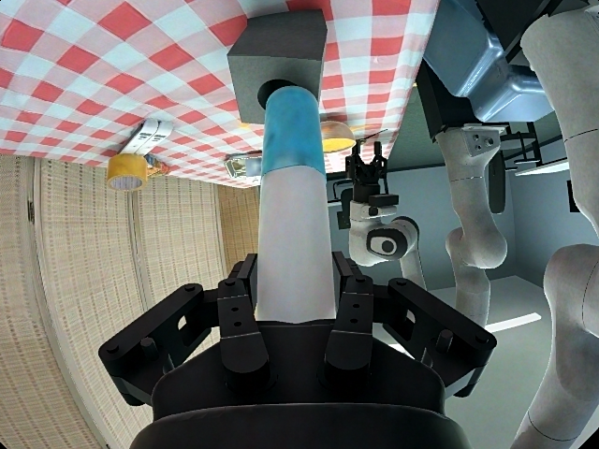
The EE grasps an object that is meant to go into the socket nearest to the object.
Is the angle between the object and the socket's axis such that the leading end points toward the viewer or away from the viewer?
Away
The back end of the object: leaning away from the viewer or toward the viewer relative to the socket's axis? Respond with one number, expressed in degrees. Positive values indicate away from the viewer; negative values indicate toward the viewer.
-5.3
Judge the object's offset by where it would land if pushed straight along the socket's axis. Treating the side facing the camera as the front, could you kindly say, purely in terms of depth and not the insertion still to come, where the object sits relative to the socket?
In front of it
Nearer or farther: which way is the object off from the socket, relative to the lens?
Nearer
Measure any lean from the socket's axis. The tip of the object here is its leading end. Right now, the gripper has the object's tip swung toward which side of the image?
Left
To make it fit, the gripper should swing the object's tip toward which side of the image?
Right
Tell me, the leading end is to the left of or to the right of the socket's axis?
Right
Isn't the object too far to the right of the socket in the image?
Yes
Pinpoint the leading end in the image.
(291, 104)
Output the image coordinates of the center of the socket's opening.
(281, 99)
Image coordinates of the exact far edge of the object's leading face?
(286, 121)
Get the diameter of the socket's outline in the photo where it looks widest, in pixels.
51 px
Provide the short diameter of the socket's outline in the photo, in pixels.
37 px
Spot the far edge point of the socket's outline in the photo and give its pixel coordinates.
(277, 116)
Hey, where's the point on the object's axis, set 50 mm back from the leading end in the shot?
(292, 145)
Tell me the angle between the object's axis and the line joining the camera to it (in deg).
38.9°
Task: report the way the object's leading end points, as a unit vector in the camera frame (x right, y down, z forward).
[-0.03, -0.91, 0.41]
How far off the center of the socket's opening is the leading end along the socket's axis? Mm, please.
6.1 mm
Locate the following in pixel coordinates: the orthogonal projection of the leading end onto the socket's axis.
(280, 103)
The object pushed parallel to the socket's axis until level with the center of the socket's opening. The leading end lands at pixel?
(293, 100)
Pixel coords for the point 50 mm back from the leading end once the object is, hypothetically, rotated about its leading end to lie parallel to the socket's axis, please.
(280, 147)
